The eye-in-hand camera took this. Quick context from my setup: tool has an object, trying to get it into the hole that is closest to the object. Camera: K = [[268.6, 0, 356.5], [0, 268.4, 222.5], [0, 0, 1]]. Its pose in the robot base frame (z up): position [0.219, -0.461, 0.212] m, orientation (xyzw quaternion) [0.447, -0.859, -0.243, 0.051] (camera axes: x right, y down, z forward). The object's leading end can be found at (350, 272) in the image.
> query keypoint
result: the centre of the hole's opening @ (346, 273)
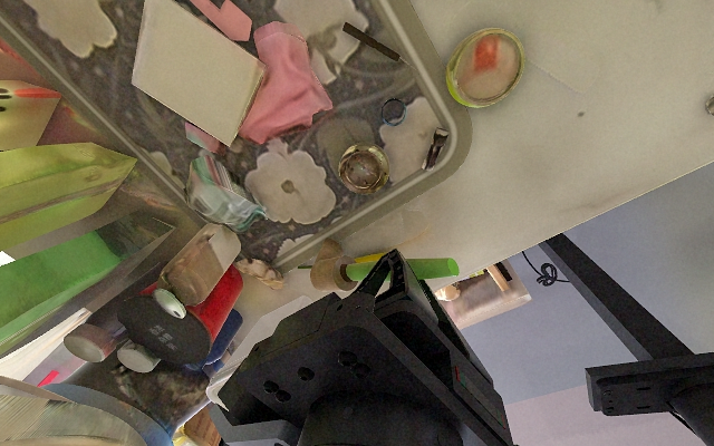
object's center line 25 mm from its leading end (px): (367, 271)
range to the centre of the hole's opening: 24.0 cm
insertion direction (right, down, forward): [-0.64, 0.20, 0.75]
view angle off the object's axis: 31°
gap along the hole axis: 5.0 mm
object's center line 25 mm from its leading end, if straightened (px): (370, 270)
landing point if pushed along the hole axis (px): (347, 273)

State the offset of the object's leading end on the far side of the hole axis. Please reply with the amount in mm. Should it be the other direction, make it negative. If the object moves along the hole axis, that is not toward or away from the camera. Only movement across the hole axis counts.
0.4

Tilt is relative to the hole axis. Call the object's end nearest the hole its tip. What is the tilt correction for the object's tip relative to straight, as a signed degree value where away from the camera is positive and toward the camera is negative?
-7°

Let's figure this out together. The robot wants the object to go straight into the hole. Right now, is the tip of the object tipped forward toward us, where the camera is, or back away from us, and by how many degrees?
Back away from us, 7 degrees.

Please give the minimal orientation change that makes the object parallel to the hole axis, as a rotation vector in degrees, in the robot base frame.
[6, -2, -3]

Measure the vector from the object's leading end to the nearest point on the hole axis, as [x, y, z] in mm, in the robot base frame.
[0.3, 0.1, 0.2]

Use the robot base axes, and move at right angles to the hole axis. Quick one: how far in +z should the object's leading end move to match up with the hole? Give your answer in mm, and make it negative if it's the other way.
0.2

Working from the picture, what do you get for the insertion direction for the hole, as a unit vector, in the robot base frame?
[0.00, 0.88, -0.48]
